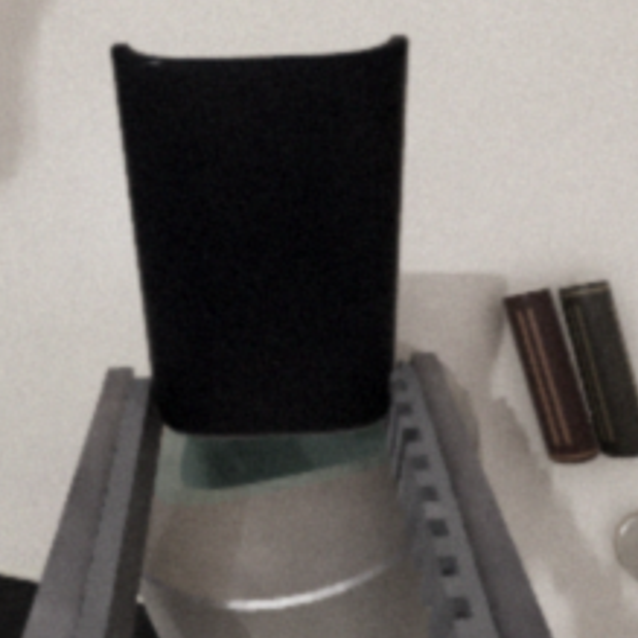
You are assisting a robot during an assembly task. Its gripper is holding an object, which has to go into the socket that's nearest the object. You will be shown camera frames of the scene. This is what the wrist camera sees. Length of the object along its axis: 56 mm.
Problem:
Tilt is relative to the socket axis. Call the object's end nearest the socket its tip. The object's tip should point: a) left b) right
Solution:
b
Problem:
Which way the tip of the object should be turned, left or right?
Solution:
It should be turned to the right.
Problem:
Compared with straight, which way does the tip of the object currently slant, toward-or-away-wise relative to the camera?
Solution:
Away from the camera
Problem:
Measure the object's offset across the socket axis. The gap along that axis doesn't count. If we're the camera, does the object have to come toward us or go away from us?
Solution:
away from us
